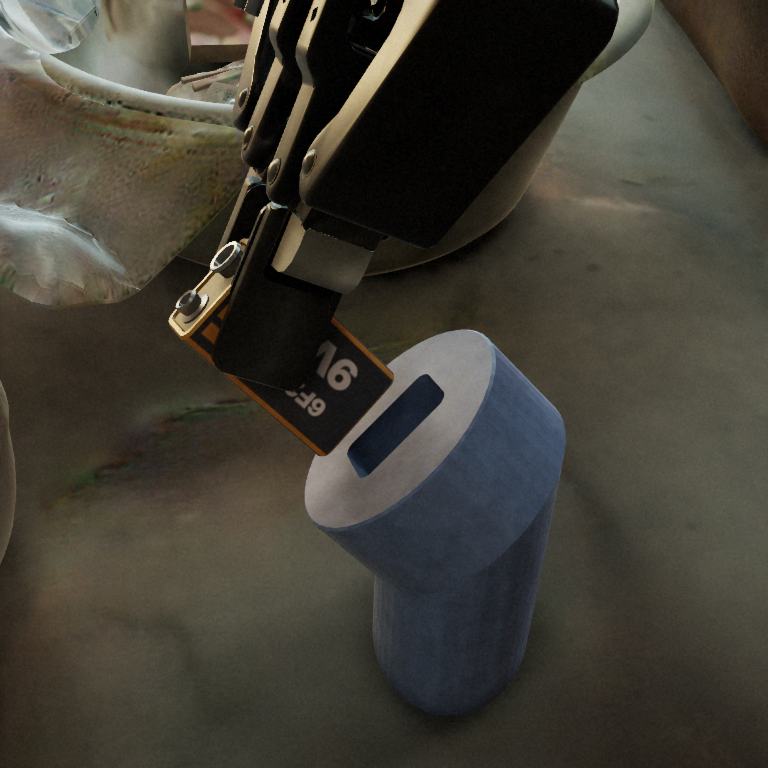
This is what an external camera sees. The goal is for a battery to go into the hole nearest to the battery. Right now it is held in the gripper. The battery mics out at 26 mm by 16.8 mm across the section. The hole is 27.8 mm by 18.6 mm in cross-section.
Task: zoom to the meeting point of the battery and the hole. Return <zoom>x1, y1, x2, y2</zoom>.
<zoom>100, 140, 480, 520</zoom>
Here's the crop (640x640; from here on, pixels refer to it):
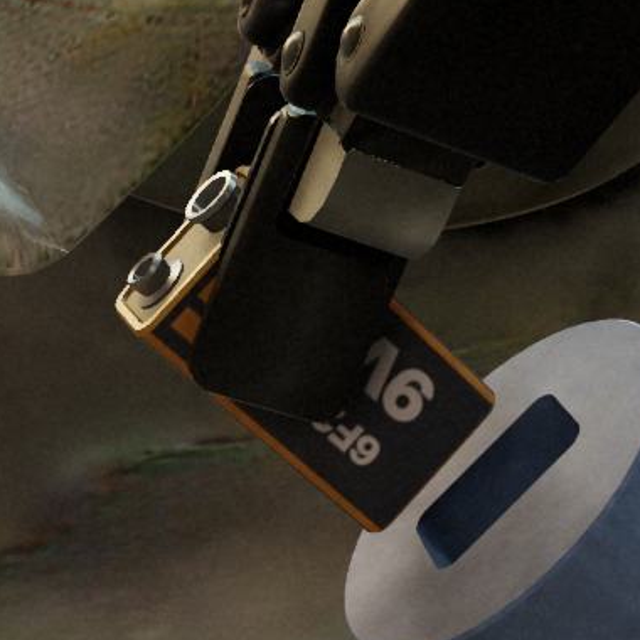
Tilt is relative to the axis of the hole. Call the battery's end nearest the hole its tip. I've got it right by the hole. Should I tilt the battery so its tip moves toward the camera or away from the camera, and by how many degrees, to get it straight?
Tip toward the camera, 6°
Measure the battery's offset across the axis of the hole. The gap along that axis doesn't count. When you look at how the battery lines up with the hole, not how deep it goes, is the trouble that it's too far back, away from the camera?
Yes
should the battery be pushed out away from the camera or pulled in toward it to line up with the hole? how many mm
pulled in toward the camera, 5.0 mm
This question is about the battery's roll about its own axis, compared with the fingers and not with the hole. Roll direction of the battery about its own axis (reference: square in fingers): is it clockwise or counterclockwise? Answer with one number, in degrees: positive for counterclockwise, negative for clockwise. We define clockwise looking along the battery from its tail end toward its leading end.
8
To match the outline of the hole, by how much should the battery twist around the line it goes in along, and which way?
Clockwise, 7°.
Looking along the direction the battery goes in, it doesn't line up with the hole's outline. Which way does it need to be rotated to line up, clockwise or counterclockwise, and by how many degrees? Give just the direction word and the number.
clockwise 7
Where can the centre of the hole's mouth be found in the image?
[495, 479]
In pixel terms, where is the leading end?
[418, 451]
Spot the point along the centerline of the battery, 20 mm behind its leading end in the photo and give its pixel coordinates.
[322, 364]
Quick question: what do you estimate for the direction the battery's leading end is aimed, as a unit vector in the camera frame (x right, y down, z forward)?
[0.63, 0.60, 0.50]
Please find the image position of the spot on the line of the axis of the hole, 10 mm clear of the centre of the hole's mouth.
[447, 435]
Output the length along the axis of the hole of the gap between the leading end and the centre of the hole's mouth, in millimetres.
9.4
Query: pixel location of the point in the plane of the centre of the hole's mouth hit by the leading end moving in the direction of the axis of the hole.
[463, 492]
